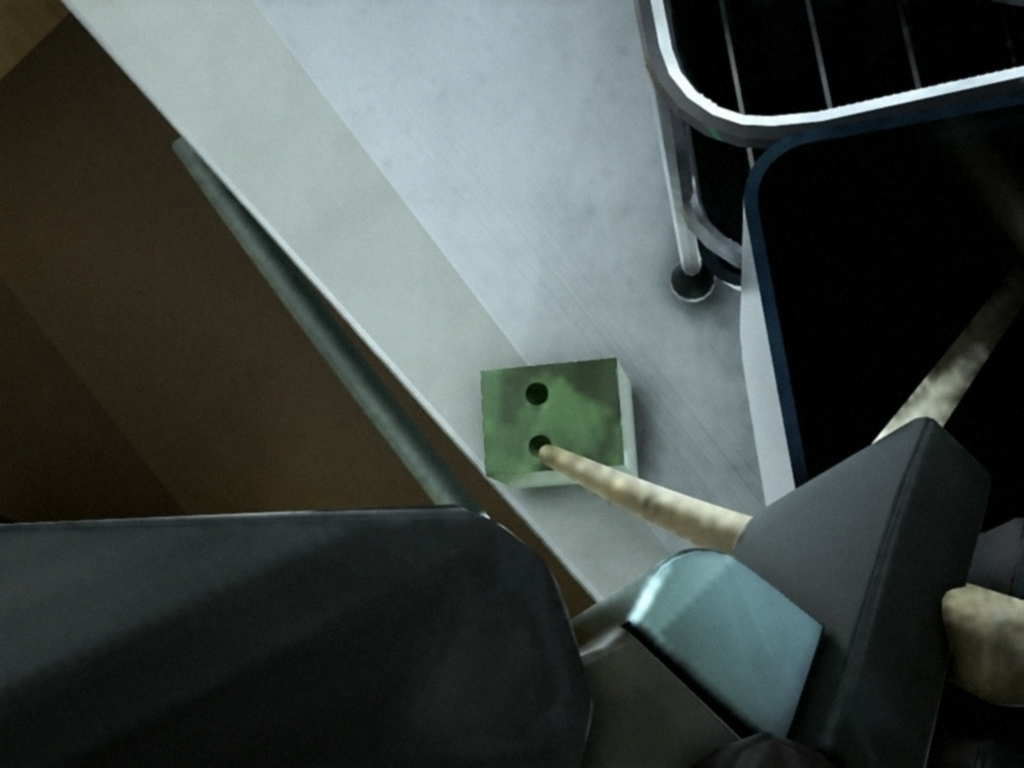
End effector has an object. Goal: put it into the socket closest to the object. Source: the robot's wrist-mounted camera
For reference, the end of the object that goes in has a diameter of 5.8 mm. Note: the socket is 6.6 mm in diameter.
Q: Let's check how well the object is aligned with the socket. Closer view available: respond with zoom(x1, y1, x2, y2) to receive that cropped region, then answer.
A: zoom(510, 400, 610, 500)
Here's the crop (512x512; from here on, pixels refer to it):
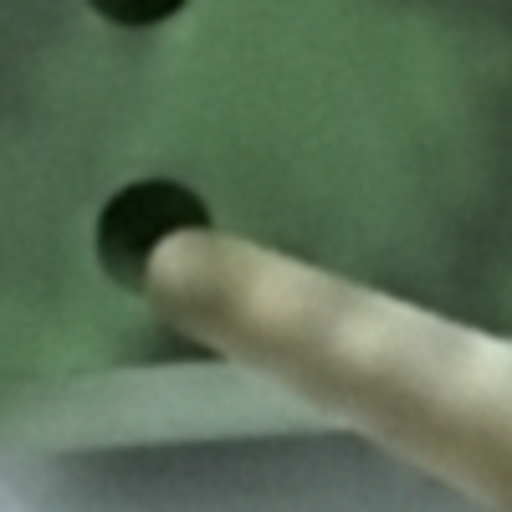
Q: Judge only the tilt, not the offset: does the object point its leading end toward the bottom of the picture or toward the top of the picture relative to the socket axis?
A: up
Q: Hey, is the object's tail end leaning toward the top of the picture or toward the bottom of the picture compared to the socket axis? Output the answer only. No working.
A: down
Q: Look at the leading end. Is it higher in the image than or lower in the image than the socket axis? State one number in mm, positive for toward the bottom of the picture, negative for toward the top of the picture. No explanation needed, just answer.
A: 2.6
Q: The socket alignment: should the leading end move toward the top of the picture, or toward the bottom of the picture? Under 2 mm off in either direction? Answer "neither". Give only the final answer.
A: up
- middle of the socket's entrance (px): (154, 238)
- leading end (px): (193, 279)
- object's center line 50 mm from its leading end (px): (329, 337)
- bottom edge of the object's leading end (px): (192, 332)
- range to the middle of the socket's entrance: 30.8 cm
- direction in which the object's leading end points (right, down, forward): [-0.09, 0.01, 1.00]
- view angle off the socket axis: 12°
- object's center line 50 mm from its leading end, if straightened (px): (10, 157)
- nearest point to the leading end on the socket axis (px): (148, 234)
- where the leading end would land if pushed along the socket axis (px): (199, 283)
